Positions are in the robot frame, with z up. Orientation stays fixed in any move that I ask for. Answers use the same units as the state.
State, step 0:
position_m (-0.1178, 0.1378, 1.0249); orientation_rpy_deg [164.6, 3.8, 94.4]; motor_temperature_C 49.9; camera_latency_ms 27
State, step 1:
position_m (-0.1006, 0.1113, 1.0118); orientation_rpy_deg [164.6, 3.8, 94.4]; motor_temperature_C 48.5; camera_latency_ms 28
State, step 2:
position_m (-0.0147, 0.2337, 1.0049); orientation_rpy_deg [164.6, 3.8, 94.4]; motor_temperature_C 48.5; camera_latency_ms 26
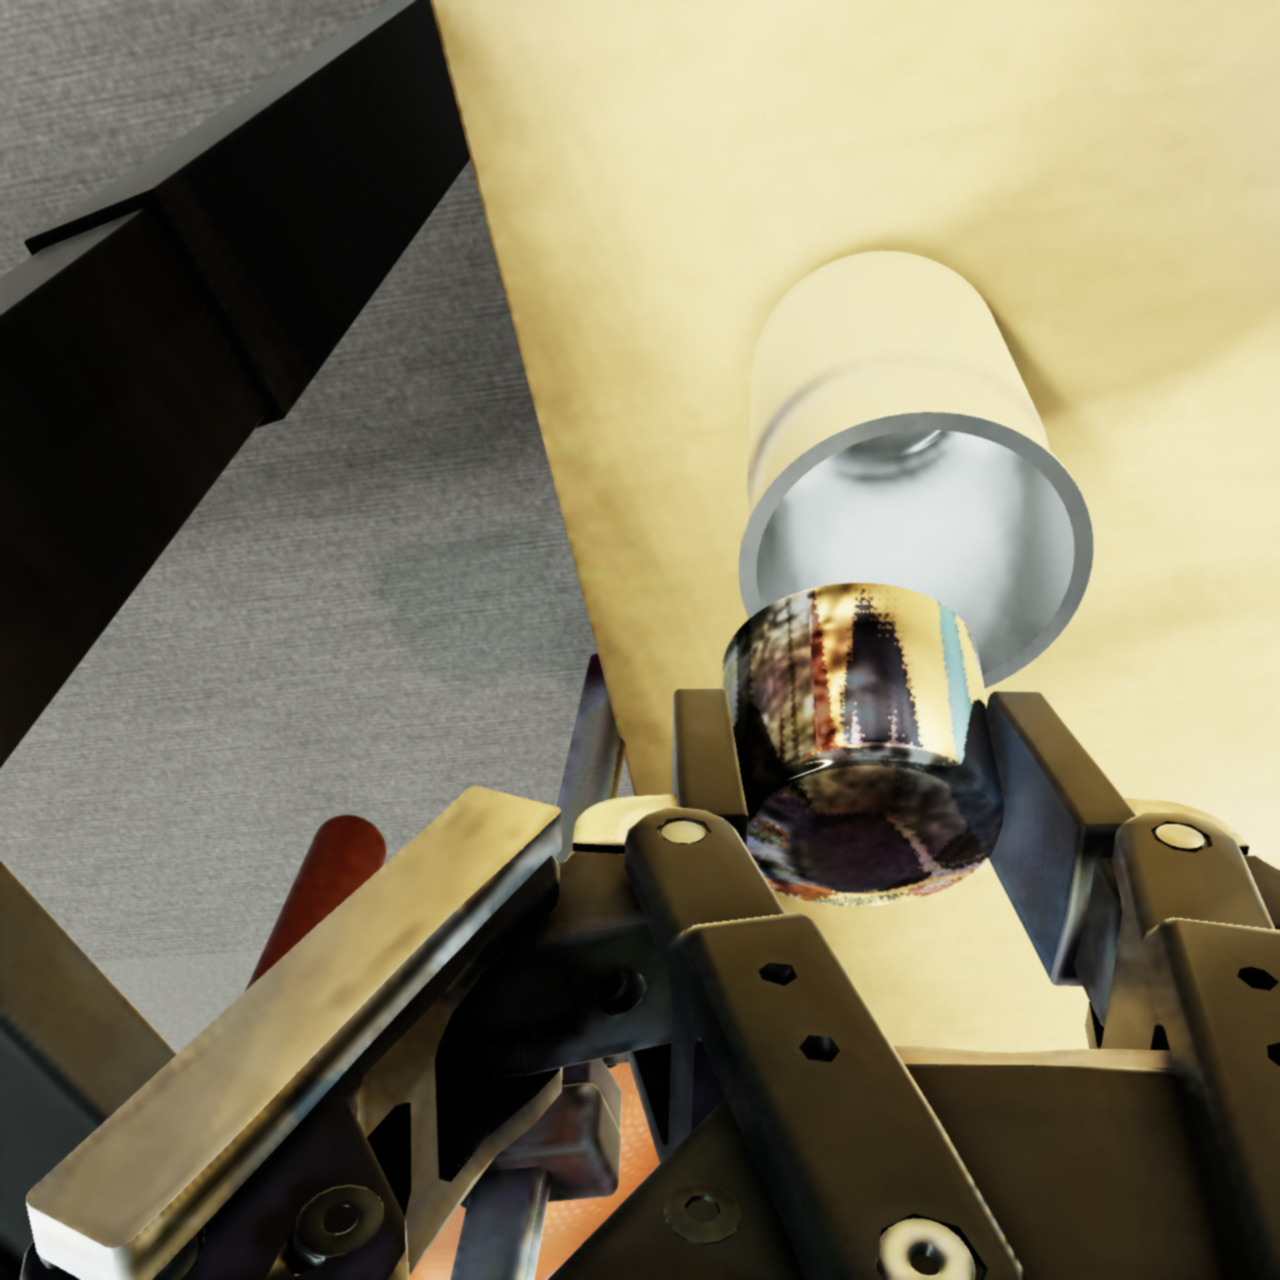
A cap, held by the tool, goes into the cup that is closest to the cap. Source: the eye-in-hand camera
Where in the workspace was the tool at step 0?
(-0.1178, 0.1378, 1.0249)

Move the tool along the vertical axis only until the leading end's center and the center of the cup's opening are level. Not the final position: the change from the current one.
(0.0000, 0.0000, -0.0281)
